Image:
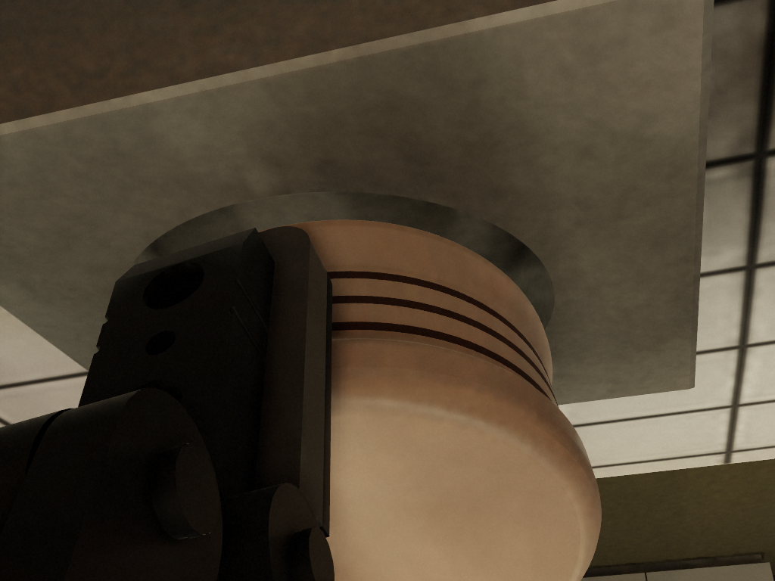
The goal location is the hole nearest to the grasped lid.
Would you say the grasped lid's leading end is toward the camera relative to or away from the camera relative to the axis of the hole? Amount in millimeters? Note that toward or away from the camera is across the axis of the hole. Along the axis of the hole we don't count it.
Away, 0.3 mm

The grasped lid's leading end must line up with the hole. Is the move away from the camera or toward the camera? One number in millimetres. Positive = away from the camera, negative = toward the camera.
-0.3

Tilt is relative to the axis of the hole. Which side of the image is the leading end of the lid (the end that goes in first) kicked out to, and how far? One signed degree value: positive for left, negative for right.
3.4°

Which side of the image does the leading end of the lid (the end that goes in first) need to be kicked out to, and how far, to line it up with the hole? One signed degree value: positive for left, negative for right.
-3.4°

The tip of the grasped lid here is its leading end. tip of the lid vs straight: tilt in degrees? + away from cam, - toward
+20.3°

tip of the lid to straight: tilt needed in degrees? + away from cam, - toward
-20.3°

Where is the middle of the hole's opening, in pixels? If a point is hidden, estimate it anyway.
[340, 318]

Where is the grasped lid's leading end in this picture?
[335, 395]

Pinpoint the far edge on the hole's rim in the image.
[339, 402]

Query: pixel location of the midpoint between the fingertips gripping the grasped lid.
[342, 456]

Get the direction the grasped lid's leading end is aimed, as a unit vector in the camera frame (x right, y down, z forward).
[-0.10, -0.63, 0.77]

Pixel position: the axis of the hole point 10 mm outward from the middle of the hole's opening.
[340, 376]

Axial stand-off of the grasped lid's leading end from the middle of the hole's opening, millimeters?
13.0 mm

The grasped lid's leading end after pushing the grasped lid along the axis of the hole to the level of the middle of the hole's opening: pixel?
[336, 319]
